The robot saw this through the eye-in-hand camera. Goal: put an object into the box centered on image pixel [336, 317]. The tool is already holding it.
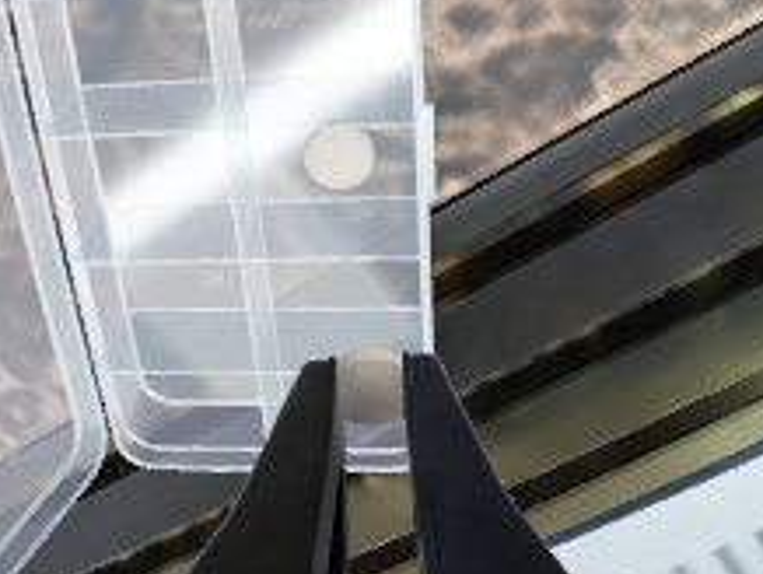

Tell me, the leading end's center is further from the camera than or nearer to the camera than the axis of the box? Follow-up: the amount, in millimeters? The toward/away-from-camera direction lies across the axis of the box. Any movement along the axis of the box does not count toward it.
nearer, 18 mm
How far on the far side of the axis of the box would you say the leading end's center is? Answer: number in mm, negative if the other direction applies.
-18
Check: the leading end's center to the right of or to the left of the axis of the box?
right
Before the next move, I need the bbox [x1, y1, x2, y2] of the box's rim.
[243, 259, 424, 371]
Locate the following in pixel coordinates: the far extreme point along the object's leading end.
[367, 408]
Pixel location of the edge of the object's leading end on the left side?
[328, 373]
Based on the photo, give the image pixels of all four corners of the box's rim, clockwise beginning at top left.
[243, 262], [420, 259], [424, 370], [259, 371]
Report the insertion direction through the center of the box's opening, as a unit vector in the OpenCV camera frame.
[0.09, -0.59, 0.80]
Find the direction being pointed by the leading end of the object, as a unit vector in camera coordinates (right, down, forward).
[0.00, -0.59, 0.81]
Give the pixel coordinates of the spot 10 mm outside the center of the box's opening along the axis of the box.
[331, 353]
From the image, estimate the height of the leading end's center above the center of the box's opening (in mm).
36 mm
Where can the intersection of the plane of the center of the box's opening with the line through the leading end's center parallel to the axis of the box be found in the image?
[384, 235]
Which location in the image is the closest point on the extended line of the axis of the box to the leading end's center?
[316, 463]
